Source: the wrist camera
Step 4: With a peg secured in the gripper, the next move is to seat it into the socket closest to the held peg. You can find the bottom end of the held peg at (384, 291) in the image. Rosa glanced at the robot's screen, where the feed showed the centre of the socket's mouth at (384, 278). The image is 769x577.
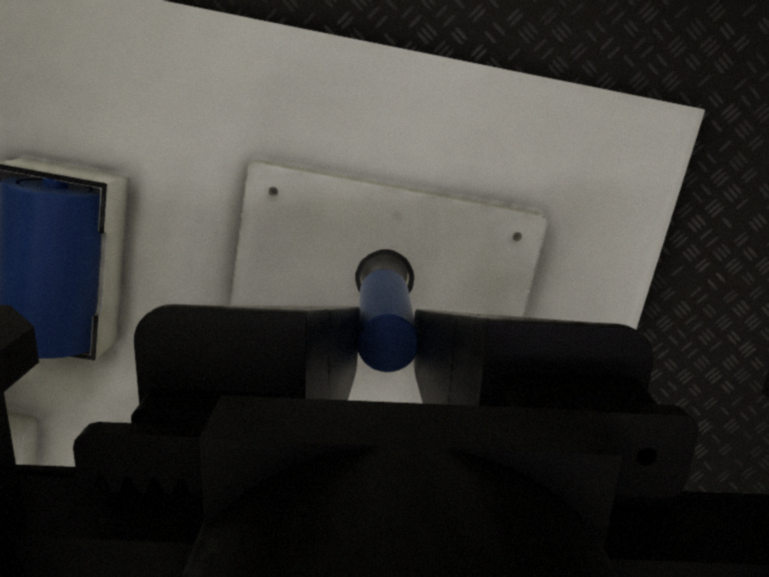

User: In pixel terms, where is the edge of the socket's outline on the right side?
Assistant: (409, 278)
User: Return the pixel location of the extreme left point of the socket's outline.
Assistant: (360, 278)
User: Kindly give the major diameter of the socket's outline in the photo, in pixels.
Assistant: 49
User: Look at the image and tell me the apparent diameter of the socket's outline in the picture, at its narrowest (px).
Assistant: 47
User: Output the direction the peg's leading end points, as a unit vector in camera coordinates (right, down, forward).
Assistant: [-0.02, -0.27, 0.96]
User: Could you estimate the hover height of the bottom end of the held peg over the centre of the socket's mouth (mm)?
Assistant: 26.2
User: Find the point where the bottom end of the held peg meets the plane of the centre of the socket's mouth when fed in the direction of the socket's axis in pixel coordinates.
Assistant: (383, 271)
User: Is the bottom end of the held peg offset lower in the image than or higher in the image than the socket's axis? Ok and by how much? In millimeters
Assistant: 2.5 mm higher
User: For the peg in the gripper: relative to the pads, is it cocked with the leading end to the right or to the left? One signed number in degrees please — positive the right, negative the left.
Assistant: -1.0
